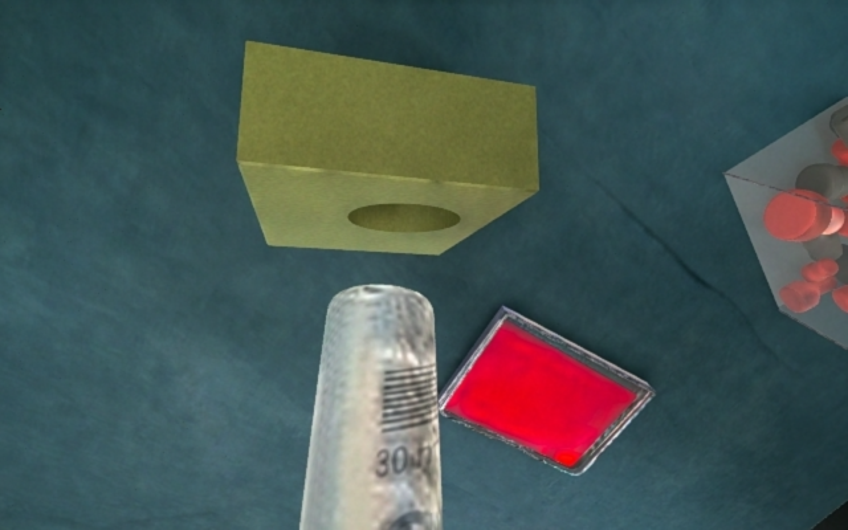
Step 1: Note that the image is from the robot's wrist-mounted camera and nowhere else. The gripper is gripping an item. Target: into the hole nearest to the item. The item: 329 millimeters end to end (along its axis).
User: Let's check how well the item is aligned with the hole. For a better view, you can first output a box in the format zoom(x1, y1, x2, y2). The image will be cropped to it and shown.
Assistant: zoom(220, 40, 710, 530)
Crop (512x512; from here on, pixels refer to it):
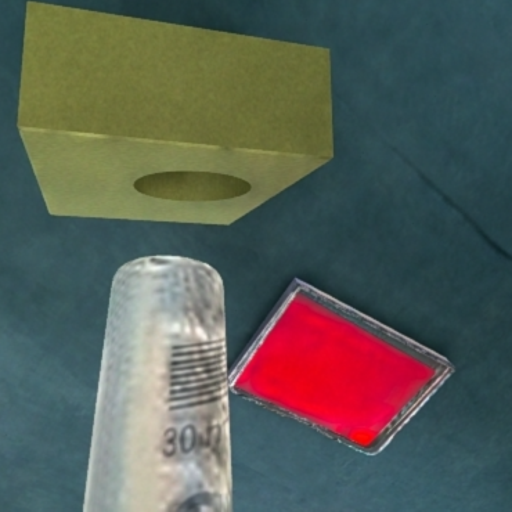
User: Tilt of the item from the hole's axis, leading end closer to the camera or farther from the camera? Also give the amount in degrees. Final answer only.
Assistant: Farther, 23°
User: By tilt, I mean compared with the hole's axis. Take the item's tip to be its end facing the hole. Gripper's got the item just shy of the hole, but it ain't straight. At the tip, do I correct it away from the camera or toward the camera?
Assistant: Toward
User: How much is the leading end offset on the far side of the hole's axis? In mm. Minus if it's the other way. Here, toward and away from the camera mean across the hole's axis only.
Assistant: 5.9
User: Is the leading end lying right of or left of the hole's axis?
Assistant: Left
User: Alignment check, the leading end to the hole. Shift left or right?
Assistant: Right
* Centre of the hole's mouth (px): [192, 187]
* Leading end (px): [168, 279]
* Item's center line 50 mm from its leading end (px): [161, 446]
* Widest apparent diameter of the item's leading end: 107 px
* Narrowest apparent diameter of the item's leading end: 48 px
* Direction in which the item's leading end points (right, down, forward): [-0.01, -0.85, 0.53]
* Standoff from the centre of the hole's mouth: 29.1 mm
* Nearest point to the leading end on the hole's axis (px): [191, 278]
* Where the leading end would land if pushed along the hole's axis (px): [170, 192]
